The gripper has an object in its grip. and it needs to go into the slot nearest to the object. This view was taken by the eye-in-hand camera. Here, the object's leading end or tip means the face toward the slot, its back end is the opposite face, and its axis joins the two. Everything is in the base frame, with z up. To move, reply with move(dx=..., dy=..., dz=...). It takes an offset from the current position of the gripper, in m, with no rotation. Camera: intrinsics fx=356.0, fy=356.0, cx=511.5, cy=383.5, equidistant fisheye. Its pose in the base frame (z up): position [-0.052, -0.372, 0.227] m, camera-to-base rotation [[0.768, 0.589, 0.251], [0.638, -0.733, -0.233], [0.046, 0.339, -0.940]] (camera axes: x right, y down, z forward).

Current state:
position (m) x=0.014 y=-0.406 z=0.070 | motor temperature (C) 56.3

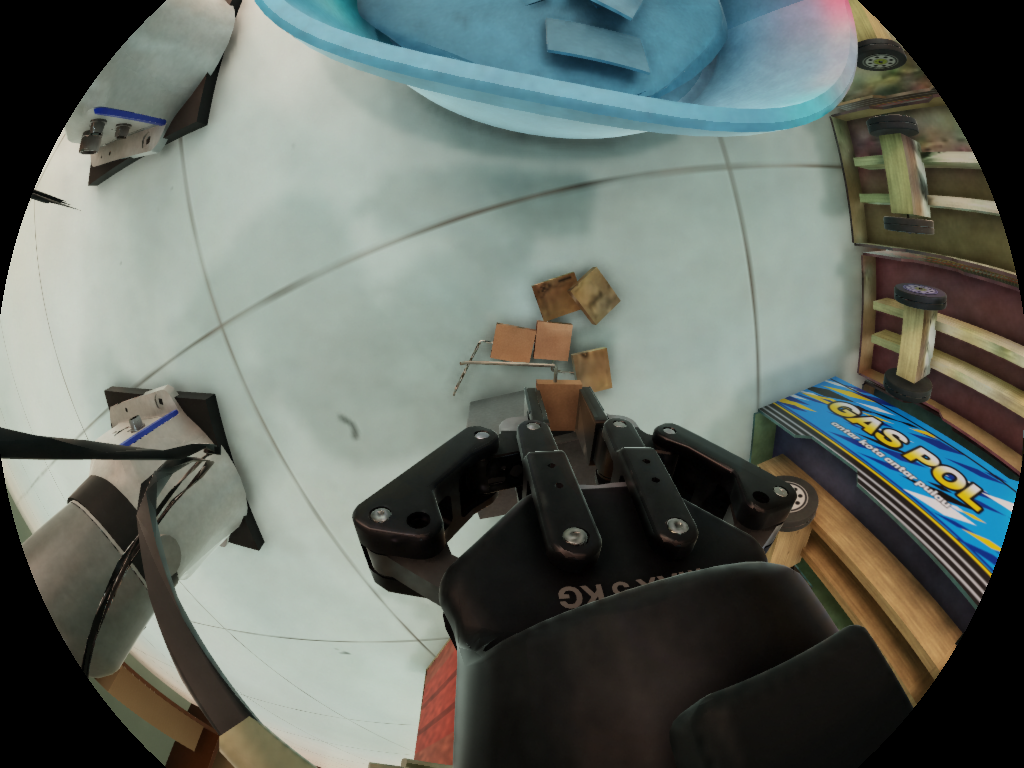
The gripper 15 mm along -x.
move(dx=-0.015, dy=0.000, dz=0.000)
